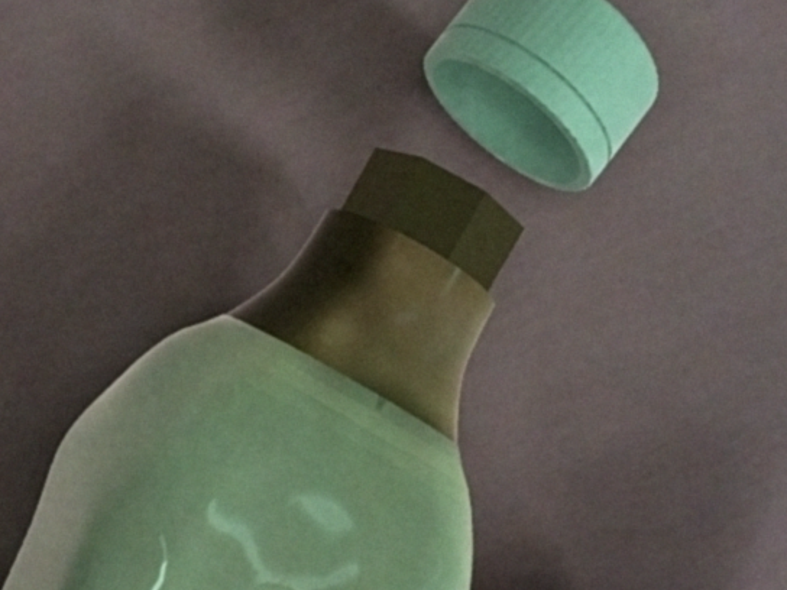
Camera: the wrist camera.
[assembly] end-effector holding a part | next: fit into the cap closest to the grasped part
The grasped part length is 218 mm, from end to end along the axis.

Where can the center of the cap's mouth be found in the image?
(505, 123)
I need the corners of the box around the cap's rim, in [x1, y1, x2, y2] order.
[434, 59, 580, 183]
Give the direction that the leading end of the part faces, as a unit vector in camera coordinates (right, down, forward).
[0.49, -0.87, -0.08]
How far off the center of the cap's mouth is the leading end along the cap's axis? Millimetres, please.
15 mm
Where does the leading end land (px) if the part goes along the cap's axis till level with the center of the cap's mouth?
(510, 114)
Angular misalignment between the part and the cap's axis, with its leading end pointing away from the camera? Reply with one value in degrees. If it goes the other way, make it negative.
0
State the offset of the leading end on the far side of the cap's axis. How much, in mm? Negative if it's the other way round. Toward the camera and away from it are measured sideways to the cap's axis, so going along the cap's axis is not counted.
-5
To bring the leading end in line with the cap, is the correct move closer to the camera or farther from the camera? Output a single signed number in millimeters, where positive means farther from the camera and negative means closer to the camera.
5
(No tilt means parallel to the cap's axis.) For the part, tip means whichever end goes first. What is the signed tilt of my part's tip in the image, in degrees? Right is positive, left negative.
-9°
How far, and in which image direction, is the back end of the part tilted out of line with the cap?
9° to the right
